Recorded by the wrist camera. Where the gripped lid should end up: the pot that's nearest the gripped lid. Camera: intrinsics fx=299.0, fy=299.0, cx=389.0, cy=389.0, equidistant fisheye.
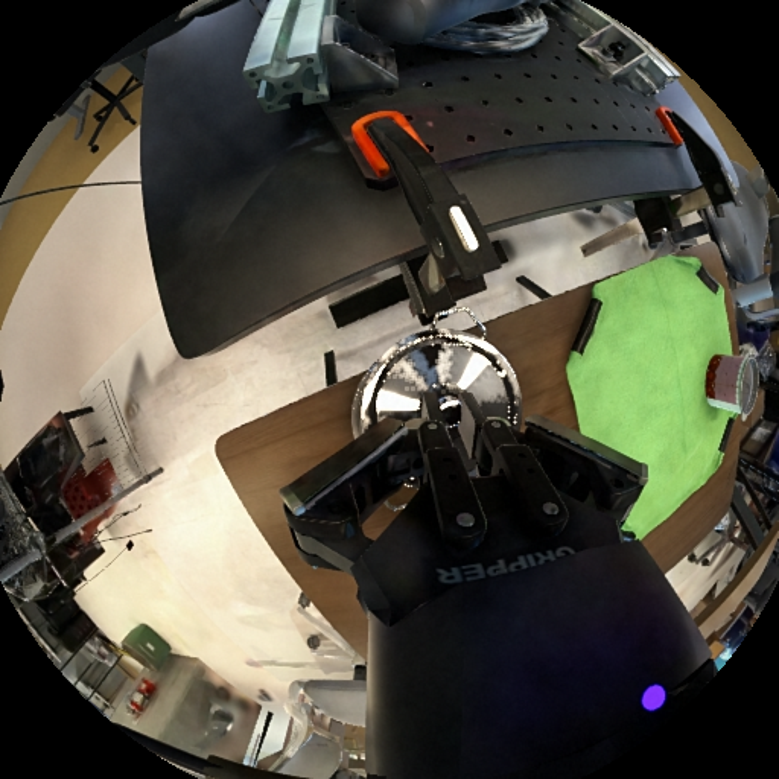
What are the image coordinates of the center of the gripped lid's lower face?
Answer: (445, 411)
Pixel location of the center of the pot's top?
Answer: (430, 419)
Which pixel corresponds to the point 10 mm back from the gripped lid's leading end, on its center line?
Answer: (448, 411)
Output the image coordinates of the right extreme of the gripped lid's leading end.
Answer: (521, 410)
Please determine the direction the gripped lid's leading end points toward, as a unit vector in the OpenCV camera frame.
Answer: [0.01, 0.03, 1.00]
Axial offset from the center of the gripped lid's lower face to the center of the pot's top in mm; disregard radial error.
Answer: Unclear at this size: about 3 to 23 mm. A closer look would help.
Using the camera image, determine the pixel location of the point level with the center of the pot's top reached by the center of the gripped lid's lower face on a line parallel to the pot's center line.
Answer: (442, 407)
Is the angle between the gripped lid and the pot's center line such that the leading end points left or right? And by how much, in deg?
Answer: 0 degrees
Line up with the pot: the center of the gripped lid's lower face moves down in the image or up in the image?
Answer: down
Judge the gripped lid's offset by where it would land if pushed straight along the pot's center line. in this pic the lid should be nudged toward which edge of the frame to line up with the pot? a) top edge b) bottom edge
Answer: b
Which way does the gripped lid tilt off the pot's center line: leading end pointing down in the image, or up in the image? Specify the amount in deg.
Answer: 11 degrees down
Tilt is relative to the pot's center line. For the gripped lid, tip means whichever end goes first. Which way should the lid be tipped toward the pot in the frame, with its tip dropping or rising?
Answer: rising
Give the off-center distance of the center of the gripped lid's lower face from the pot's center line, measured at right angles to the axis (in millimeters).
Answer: 10.7
